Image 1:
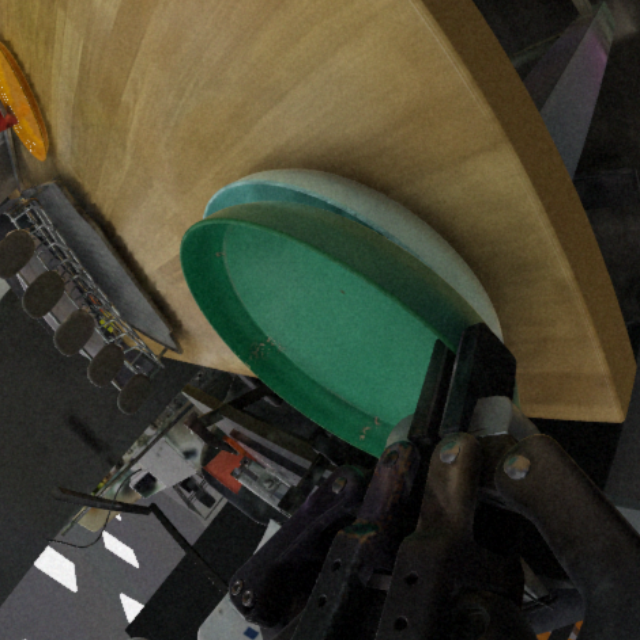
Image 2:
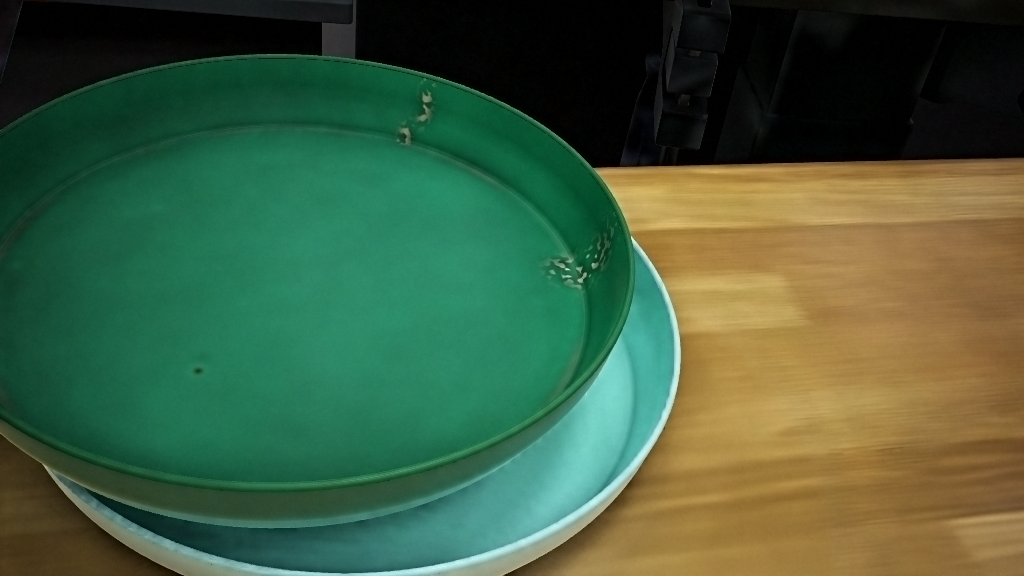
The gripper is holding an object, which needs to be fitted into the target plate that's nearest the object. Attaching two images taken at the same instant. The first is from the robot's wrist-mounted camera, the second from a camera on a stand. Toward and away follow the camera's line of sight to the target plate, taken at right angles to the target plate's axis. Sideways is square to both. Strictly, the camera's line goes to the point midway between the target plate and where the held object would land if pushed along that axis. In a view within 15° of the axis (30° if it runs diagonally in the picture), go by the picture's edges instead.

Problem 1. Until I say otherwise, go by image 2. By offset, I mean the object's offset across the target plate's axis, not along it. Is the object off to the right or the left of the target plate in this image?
The left
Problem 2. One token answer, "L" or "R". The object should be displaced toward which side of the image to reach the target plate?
R
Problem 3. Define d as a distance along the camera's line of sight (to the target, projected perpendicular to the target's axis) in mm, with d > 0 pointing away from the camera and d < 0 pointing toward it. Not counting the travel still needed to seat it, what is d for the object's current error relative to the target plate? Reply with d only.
2.7
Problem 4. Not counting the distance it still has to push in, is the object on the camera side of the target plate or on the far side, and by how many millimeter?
On the far side, 2.7 mm.
